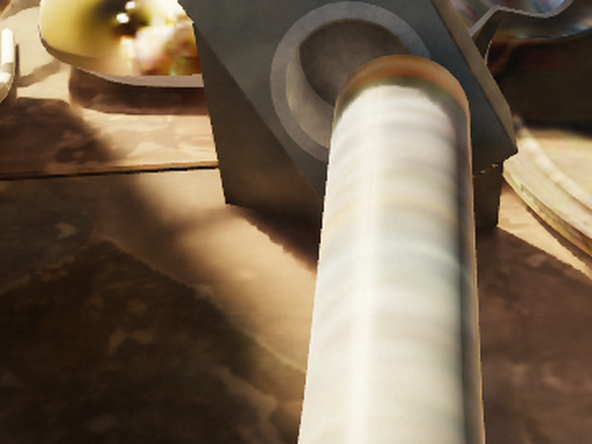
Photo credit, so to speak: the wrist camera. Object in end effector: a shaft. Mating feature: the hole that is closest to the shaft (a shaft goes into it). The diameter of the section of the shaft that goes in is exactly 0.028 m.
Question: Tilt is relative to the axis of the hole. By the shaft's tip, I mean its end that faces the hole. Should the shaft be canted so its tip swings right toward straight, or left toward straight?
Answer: Right
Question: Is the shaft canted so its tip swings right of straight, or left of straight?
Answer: Left
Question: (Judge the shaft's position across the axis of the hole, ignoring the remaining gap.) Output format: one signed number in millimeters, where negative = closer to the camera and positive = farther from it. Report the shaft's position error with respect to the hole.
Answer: 2
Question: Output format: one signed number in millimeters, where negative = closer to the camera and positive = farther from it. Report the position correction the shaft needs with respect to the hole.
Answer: -2
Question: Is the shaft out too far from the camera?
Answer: Yes
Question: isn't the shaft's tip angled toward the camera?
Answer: yes
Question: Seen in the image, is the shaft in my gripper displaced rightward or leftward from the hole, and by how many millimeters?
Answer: Rightward, 11 mm
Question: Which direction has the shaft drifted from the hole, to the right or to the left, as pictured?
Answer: It has drifted to the right.
